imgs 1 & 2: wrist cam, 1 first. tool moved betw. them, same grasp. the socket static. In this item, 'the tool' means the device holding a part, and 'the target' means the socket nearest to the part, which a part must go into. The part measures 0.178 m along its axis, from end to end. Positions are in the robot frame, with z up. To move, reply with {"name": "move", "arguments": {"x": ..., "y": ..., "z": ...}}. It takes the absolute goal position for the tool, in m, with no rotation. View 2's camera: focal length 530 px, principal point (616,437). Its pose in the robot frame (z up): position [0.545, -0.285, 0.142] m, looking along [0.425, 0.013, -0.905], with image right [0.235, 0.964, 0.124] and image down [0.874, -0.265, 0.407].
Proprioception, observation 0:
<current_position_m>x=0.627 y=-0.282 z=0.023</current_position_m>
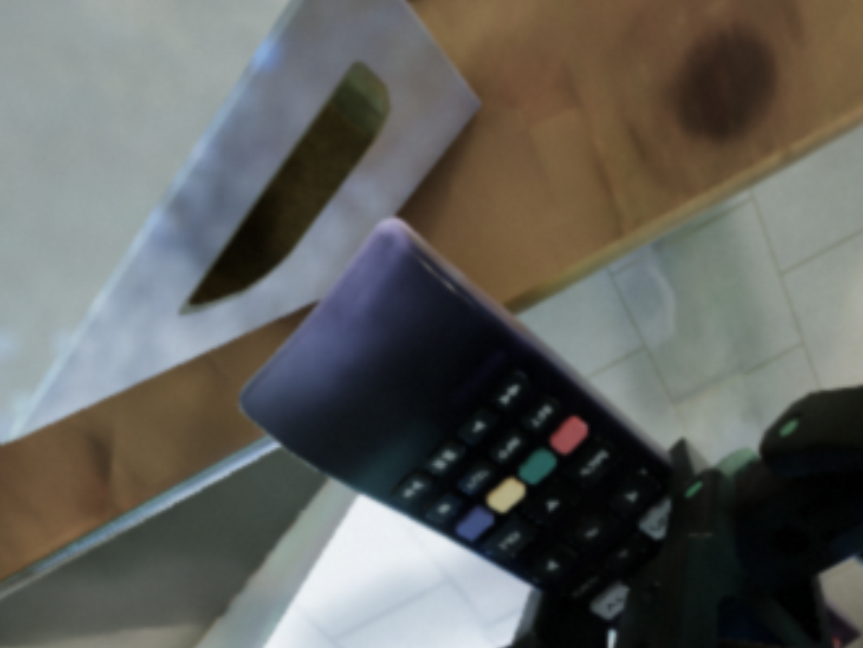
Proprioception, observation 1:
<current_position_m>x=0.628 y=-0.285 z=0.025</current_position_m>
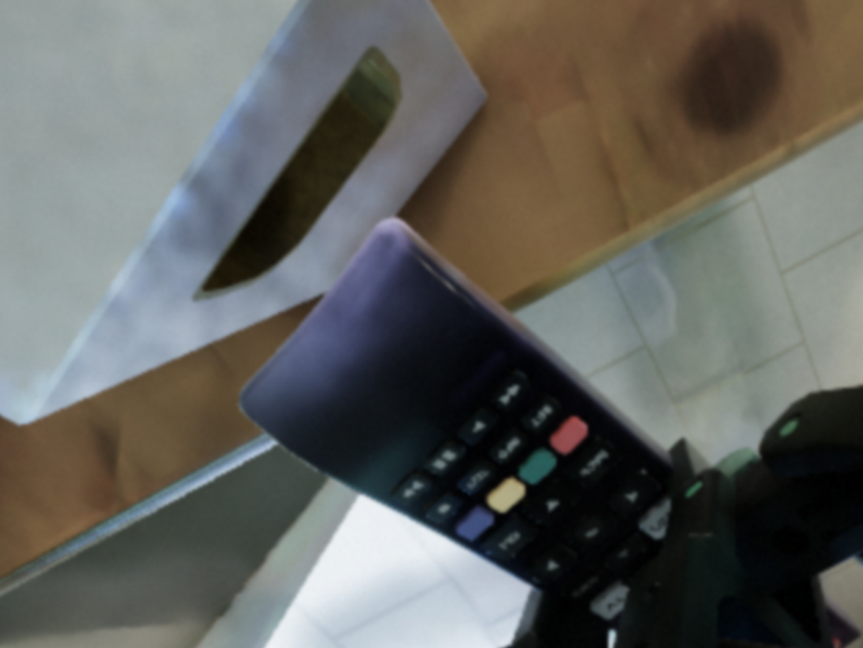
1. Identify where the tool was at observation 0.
x=0.627 y=-0.282 z=0.023
